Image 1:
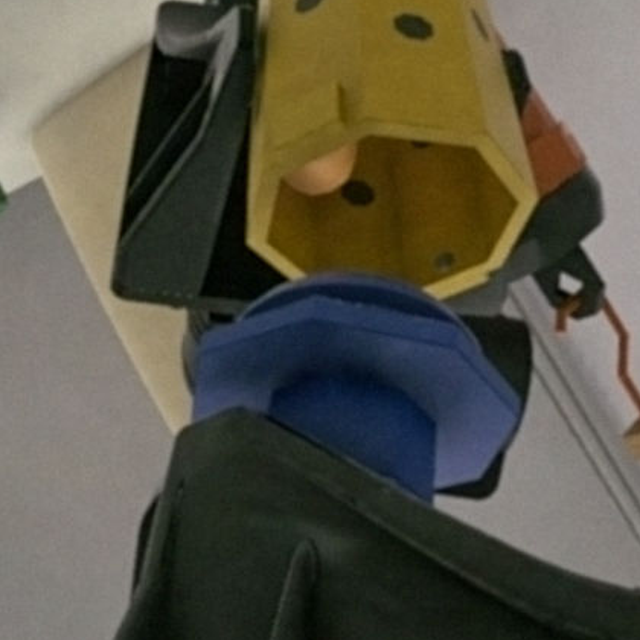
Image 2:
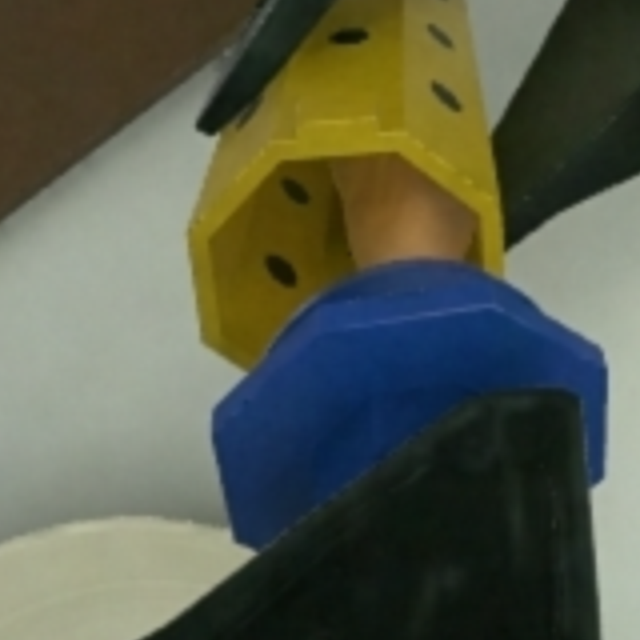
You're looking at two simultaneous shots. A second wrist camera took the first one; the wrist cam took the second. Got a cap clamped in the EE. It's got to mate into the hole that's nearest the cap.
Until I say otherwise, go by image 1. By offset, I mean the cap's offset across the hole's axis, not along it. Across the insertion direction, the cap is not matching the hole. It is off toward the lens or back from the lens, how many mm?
Back from the lens, 5 mm.

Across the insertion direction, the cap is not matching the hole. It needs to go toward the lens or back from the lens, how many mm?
Toward the lens, 5 mm.

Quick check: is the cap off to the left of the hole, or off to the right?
It's off to the left.

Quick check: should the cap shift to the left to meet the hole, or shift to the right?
It should shift to the right.

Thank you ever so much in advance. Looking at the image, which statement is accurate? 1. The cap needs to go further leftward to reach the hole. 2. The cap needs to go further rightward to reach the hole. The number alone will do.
2

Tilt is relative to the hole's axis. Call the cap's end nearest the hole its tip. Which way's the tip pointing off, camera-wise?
Away from the camera.

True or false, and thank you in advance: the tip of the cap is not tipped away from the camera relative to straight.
False

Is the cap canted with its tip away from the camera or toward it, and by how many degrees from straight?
Tip away from the camera, 7°

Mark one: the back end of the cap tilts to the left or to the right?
left

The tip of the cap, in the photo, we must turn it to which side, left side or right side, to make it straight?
left

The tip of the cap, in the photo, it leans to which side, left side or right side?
right
